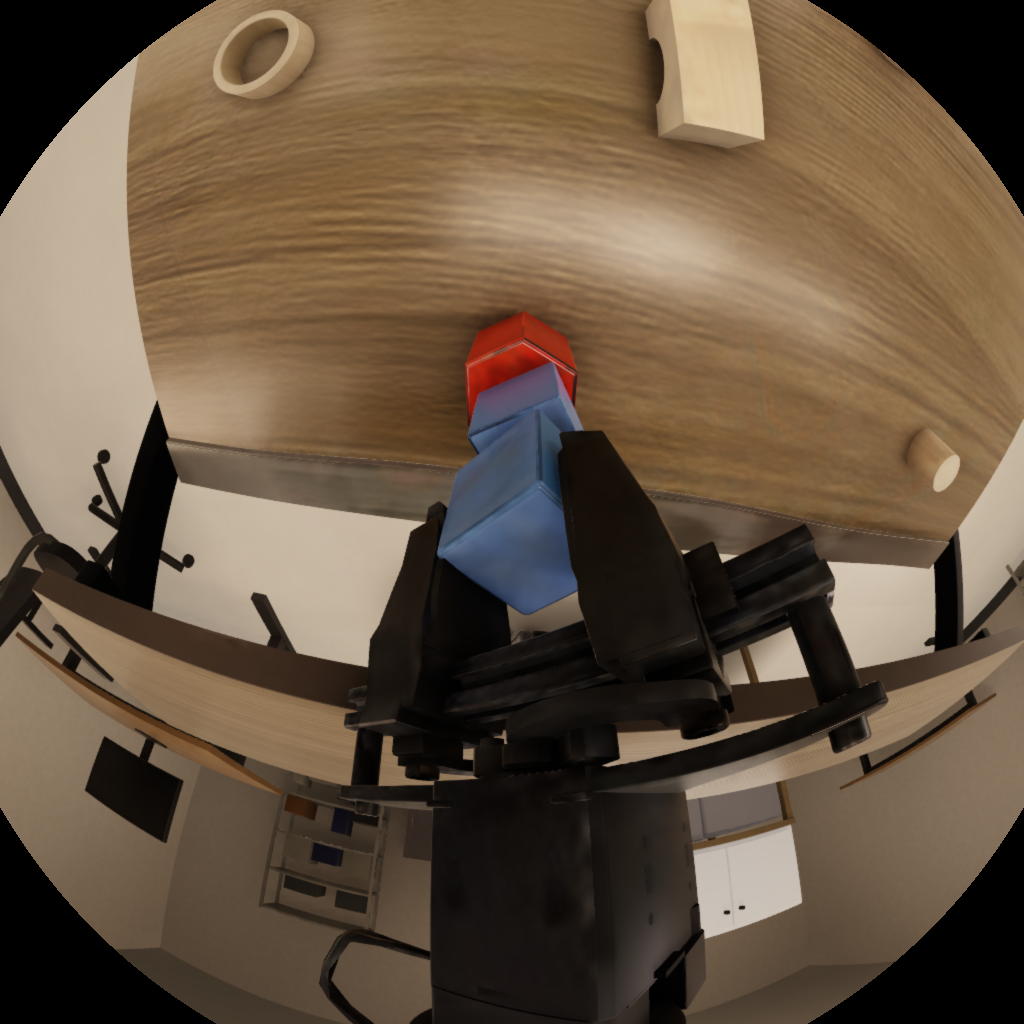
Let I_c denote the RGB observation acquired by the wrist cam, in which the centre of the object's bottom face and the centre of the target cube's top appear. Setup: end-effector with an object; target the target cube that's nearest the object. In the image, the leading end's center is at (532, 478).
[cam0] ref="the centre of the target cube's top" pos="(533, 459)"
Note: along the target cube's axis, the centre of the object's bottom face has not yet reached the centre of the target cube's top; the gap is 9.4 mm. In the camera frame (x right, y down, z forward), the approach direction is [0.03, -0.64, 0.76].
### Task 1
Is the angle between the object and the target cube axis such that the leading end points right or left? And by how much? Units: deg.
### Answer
right, 1°

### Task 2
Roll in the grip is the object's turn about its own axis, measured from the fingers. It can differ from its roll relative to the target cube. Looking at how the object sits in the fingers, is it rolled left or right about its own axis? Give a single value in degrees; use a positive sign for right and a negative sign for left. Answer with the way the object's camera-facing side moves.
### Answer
-7

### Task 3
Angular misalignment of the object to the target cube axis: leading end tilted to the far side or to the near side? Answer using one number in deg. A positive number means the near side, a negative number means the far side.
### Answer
1

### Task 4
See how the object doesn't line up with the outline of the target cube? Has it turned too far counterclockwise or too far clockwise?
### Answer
counterclockwise

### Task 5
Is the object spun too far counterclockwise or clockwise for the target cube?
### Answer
Counterclockwise

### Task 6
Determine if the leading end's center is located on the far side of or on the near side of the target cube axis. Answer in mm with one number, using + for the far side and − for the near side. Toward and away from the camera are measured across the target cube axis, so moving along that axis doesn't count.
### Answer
0.1
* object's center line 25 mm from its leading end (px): (531, 547)
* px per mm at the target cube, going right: 3.6
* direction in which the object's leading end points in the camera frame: [0.04, -0.65, 0.76]
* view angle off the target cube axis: 33°
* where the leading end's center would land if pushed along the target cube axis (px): (532, 459)
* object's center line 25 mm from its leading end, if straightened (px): (532, 546)
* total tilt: 1°
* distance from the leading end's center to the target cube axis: 0.5 mm
